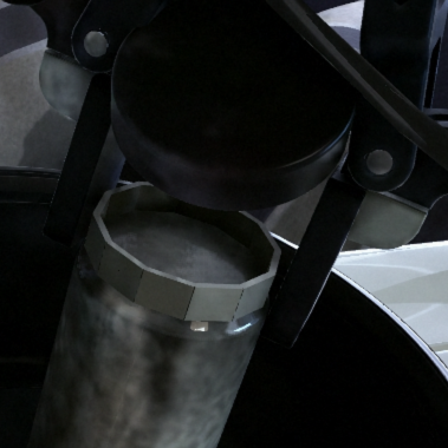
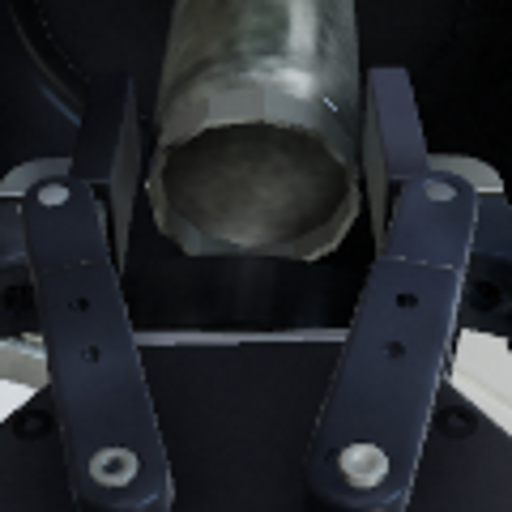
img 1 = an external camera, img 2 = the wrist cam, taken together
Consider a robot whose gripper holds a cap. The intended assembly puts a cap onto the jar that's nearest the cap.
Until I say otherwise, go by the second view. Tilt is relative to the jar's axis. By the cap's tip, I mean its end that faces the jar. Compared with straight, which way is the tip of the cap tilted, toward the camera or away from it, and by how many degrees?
Toward the camera, 26.5°
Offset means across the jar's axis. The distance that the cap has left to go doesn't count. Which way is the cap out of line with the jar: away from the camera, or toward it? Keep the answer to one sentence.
It is out of line toward the camera.
